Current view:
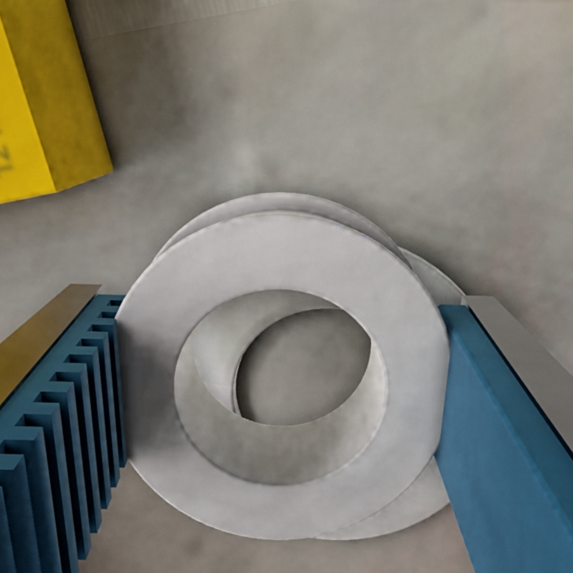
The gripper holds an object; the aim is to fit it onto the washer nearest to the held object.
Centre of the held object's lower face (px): (281, 344)
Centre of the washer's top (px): (330, 402)
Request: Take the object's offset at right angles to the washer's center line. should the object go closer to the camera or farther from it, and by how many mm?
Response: farther from the camera, 14.0 mm
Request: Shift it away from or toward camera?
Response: Away
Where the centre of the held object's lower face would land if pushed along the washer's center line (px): (295, 305)
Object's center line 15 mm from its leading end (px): (279, 391)
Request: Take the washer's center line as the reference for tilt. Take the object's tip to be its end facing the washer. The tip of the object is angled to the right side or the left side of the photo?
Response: It is angled to the left side.
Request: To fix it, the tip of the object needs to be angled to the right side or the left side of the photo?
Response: It needs to be angled to the right side.
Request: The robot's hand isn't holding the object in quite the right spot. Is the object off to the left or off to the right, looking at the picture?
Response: It's off to the left.
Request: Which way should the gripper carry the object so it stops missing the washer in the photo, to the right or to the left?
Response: It should carry it to the right.
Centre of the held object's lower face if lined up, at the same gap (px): (323, 456)
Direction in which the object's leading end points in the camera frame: [-0.02, -0.40, 0.92]
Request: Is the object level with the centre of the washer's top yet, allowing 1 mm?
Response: No
